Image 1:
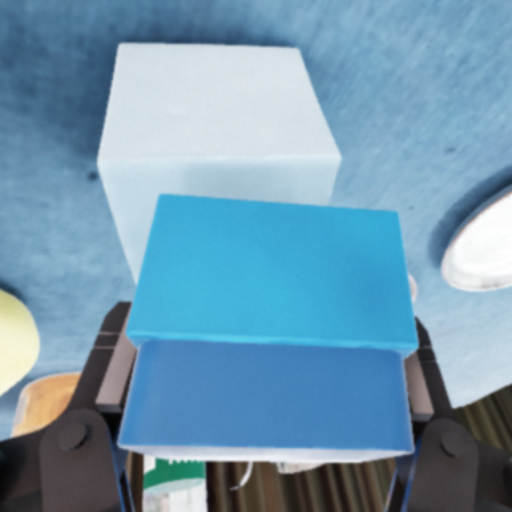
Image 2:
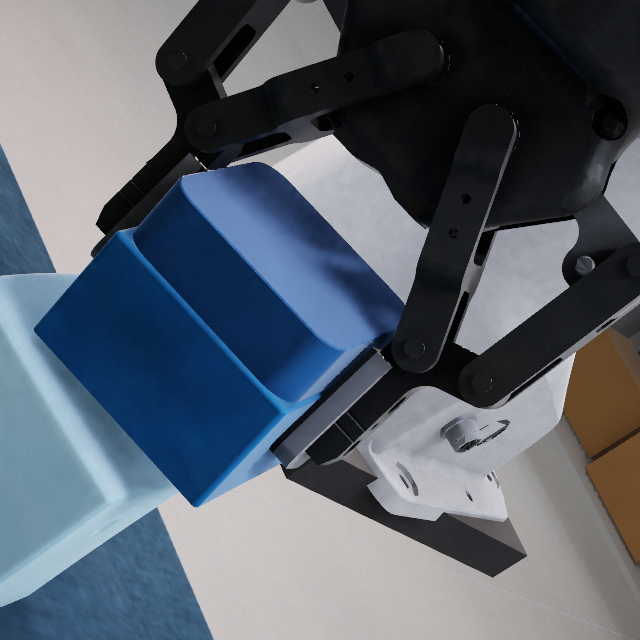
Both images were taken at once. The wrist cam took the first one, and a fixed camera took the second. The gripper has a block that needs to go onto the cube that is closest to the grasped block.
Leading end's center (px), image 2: (167, 396)
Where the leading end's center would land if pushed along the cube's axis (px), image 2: (133, 419)

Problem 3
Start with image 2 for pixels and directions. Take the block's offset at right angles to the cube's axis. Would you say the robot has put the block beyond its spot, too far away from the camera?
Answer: Yes

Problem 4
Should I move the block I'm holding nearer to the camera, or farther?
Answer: I should move it nearer.

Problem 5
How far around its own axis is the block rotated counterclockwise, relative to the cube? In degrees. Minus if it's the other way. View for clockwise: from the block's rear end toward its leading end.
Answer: 1.6

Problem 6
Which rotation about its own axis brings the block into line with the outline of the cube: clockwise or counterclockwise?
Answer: Clockwise
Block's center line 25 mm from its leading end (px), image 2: (225, 331)
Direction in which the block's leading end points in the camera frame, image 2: [-0.63, 0.68, 0.37]
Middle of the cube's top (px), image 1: (226, 241)
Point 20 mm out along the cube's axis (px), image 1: (232, 292)

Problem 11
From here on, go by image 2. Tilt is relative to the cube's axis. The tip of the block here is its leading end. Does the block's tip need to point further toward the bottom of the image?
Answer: No
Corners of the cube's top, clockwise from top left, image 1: (95, 167), (340, 160), (306, 286), (140, 303)
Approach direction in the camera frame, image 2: [-0.80, 0.54, 0.26]
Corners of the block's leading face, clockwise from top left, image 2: (30, 328), (143, 294), (293, 457), (194, 509)
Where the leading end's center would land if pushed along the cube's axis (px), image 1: (268, 231)
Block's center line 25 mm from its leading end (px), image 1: (270, 335)

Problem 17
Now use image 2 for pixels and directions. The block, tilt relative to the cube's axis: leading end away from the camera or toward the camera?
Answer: Away

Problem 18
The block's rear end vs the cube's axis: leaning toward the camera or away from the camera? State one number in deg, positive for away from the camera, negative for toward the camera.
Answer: -6.8
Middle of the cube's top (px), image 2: (99, 375)

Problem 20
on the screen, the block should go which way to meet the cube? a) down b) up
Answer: b

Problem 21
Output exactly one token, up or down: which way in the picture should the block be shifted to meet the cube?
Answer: up
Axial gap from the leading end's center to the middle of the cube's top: 12 mm
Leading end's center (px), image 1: (274, 259)
